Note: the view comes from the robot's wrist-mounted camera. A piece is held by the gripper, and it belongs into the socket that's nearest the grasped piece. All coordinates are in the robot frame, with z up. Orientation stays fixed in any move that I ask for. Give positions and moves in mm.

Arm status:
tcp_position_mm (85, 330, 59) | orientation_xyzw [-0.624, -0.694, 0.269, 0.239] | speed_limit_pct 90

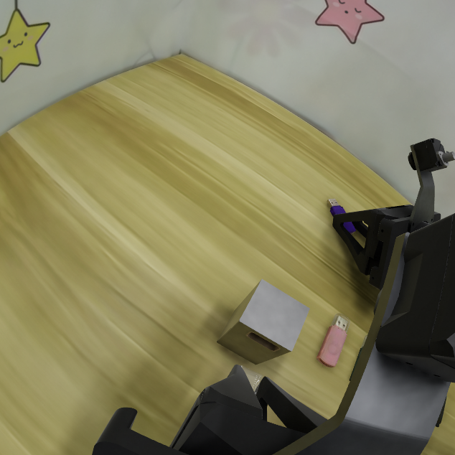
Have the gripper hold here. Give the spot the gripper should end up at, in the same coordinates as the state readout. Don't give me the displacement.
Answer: (85, 330, 59)
